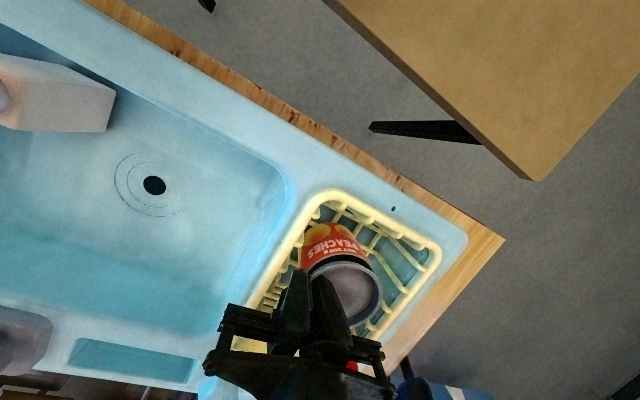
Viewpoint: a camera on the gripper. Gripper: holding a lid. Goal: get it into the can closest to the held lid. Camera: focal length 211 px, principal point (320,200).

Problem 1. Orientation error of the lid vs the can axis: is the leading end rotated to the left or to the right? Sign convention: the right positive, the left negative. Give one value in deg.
3.7

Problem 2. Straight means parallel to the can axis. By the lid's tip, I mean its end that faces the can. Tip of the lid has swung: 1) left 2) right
2

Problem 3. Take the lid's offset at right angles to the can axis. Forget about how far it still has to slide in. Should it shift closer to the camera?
Yes

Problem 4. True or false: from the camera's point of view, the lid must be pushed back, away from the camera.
False

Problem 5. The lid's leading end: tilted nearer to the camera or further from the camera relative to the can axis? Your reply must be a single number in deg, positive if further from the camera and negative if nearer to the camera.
1.3

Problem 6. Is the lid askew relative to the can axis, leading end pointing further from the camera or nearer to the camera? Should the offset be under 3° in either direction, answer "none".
none

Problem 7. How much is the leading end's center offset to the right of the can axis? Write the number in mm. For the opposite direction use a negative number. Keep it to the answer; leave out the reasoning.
-0.9
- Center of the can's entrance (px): (338,285)
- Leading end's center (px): (339,291)
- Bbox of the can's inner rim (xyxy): [302, 254, 374, 313]
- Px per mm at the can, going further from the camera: 1.0
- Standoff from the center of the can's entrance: 3.2 mm
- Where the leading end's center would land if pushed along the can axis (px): (338,288)
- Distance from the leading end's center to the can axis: 3.1 mm
